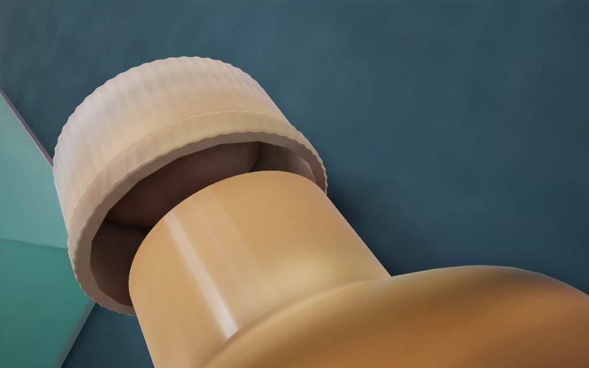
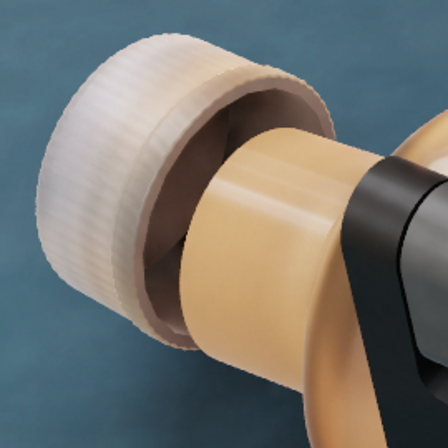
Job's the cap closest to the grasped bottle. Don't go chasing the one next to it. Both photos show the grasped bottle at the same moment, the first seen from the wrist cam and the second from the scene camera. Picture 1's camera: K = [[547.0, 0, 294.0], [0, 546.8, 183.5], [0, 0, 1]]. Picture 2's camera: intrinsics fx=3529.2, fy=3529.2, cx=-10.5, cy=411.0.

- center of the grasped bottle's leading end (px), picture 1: [238, 258]
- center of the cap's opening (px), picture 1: [212, 234]
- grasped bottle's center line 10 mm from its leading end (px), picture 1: [264, 306]
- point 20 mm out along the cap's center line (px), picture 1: [266, 341]
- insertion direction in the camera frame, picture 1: [-0.45, -0.67, 0.59]
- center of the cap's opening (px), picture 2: [237, 214]
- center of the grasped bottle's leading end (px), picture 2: [261, 246]
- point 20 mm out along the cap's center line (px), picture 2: [343, 267]
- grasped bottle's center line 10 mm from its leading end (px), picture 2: [316, 265]
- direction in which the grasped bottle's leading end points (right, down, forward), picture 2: [-0.71, -0.30, 0.63]
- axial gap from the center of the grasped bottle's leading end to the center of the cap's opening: 4.1 mm
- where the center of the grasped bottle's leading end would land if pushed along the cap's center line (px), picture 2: [239, 235]
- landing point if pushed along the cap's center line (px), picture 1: [228, 239]

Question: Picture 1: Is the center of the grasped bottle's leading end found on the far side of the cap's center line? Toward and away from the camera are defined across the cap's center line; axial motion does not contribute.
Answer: yes

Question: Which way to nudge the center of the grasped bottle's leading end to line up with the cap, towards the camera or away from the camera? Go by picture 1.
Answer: towards

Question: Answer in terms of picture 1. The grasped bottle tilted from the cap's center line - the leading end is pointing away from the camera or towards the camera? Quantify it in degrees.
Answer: 6 deg away

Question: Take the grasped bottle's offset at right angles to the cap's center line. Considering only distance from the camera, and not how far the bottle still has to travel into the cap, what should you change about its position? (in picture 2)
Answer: Move it closer to the camera

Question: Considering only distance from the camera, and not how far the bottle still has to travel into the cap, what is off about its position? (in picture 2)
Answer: It is too far from the camera
